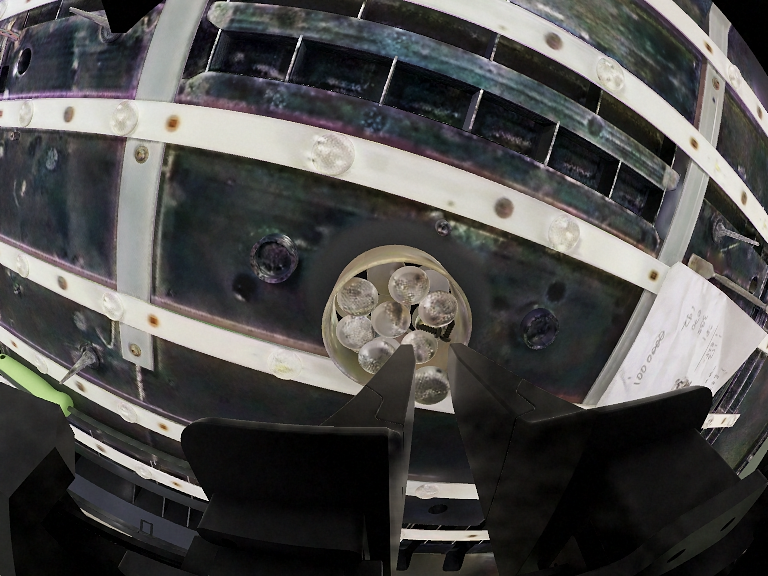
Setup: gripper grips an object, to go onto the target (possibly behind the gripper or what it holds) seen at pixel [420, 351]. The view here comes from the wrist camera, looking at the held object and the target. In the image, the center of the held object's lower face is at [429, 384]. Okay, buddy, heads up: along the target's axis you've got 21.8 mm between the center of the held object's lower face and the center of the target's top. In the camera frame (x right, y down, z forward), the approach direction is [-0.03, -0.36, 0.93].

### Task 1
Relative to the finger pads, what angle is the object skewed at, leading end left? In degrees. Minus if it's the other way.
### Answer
-1
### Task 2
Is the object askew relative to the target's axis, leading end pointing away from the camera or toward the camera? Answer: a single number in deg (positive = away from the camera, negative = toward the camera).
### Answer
4
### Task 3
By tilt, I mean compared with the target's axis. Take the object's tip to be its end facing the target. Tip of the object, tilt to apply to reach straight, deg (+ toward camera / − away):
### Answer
4°
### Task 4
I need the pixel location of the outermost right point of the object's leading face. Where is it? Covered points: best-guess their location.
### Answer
[451, 379]
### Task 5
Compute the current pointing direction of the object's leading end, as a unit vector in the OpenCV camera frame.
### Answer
[0.03, -0.30, 0.95]
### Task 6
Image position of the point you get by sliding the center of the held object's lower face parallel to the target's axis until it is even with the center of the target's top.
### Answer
[421, 351]
